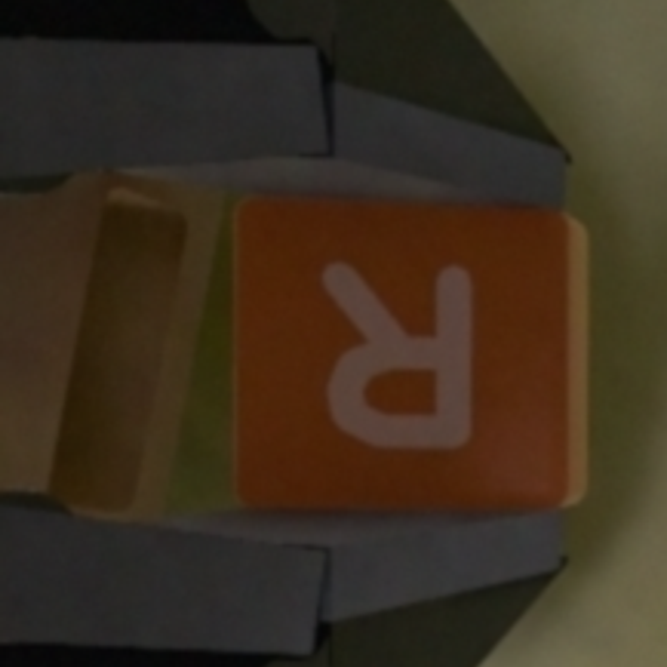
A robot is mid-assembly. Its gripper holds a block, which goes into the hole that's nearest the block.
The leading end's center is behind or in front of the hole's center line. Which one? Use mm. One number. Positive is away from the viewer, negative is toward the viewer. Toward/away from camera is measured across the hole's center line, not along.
-0.5
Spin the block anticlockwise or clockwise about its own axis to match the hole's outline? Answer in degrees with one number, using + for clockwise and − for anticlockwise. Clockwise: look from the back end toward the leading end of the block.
3.7
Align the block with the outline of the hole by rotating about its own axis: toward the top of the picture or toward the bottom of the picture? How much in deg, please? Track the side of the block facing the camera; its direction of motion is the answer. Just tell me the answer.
up, 3.7°
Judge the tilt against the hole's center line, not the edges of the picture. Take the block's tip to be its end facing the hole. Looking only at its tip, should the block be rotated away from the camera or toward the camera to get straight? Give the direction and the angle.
Away from the camera, 4.6°
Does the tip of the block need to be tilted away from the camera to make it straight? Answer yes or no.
yes
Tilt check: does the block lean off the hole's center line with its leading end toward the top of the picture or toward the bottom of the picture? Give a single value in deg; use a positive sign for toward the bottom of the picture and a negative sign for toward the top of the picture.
8.5
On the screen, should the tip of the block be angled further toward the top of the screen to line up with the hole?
Yes
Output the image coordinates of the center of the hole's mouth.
(120, 355)
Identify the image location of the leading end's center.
(255, 355)
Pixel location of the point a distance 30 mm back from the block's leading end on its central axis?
(567, 360)
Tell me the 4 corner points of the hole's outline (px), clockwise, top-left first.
(107, 182), (190, 214), (131, 514), (41, 513)
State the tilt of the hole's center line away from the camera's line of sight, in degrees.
62.4°
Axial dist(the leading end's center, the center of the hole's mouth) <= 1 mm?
no
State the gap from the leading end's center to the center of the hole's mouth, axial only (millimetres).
12.8 mm
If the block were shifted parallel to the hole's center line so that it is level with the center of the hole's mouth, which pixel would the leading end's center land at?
(121, 335)
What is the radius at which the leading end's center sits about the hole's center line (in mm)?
2.1 mm
